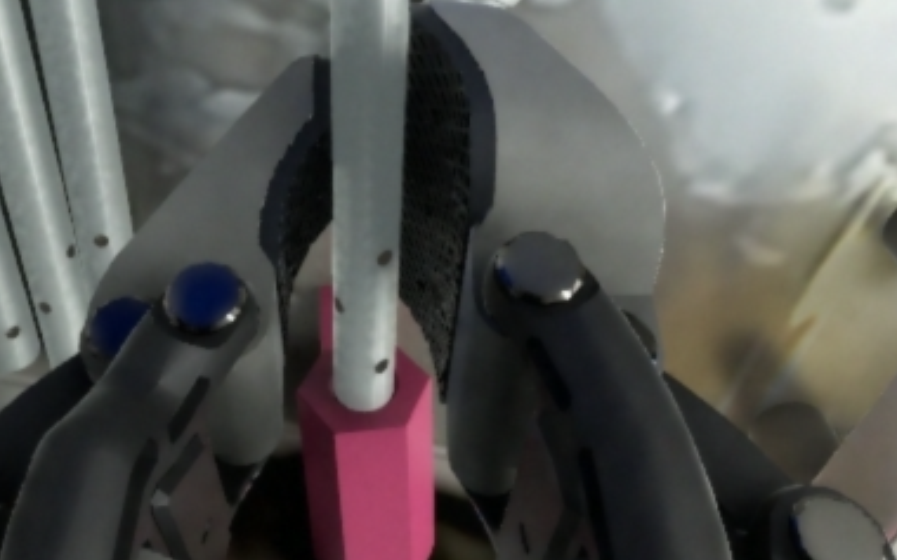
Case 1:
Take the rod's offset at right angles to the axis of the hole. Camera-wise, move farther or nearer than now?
Farther

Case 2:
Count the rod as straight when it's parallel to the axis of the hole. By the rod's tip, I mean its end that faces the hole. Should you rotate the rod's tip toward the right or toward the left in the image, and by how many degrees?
Toward the right, 3°

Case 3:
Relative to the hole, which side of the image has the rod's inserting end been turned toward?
Left

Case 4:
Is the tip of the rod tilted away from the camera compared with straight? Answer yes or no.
yes

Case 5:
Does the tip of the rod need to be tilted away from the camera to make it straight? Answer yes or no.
no
